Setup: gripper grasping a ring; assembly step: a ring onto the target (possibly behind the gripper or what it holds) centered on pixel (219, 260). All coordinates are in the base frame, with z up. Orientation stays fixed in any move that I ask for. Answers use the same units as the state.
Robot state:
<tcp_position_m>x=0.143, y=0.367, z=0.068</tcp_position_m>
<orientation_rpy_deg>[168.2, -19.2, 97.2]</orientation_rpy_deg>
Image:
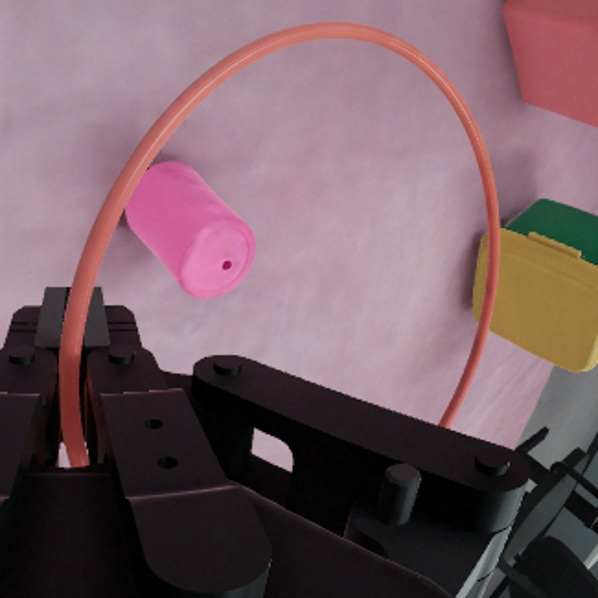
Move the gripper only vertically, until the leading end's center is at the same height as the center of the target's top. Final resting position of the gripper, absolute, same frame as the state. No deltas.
x=0.143, y=0.367, z=0.019
